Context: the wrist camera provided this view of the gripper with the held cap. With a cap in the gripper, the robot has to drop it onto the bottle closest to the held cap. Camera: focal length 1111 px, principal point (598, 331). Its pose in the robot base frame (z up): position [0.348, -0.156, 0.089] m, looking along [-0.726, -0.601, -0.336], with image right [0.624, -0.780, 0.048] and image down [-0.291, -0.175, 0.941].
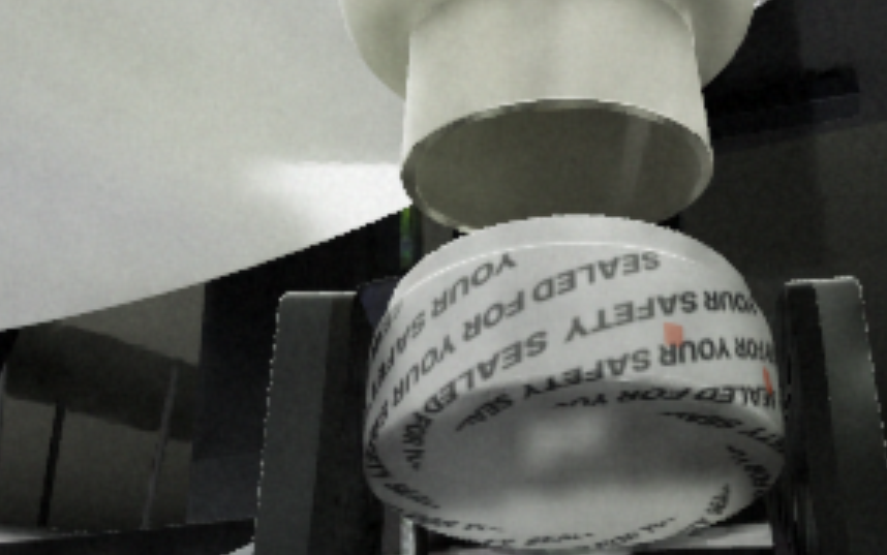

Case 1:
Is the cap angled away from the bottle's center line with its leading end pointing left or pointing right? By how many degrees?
1° right
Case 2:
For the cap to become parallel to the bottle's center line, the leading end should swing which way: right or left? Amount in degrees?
1° left
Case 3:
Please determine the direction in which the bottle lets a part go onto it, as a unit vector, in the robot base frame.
[0.00, 0.00, -1.00]
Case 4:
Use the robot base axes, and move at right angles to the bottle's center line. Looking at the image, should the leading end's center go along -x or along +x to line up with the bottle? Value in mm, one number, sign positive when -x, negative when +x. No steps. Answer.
-1.1
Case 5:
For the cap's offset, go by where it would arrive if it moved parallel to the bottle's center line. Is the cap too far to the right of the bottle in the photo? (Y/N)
Y
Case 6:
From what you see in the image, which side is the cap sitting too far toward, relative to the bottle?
The right
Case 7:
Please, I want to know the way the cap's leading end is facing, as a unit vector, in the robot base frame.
[-0.15, -0.13, -0.98]
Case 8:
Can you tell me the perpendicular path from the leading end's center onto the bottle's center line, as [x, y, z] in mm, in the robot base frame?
[1.1, 1.8, 0.0]
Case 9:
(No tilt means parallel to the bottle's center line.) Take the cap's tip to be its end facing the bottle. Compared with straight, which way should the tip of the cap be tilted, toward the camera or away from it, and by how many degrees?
Toward the camera, 11°
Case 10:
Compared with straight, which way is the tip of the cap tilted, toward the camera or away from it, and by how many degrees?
Away from the camera, 11°
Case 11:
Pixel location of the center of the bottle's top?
(558, 183)
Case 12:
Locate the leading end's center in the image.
(571, 322)
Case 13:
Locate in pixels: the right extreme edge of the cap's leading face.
(751, 316)
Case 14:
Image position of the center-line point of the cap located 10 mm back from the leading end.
(574, 409)
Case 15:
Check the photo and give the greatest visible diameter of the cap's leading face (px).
365
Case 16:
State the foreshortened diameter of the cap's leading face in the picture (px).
192
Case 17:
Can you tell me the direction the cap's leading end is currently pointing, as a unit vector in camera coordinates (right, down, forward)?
[-0.04, -0.86, 0.52]
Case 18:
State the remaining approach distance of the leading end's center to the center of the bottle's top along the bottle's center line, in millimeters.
15.0 mm
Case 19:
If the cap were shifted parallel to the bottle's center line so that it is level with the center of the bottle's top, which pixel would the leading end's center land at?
(565, 191)
